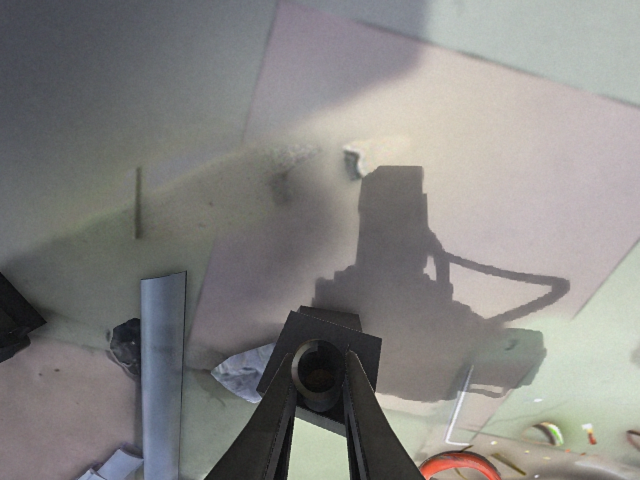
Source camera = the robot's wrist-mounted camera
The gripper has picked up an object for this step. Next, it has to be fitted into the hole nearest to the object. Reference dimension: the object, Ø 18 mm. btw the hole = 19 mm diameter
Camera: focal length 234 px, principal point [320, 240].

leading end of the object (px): [320, 386]

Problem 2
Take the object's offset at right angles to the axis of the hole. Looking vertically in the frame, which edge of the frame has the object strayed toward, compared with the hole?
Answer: The bottom edge
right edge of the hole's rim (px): [334, 361]

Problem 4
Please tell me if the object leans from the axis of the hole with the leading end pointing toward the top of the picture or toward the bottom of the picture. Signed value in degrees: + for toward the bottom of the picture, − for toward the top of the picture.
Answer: -3

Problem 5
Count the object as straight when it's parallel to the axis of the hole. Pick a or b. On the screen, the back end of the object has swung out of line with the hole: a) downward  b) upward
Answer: a
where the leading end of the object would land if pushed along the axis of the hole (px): [320, 387]
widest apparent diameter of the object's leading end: 47 px
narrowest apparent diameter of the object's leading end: 40 px
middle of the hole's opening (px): [314, 361]
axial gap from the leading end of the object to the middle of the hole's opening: 1.7 mm
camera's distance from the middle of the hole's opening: 12.8 cm
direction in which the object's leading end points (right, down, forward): [0.02, 0.65, 0.76]
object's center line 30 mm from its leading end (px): [318, 371]
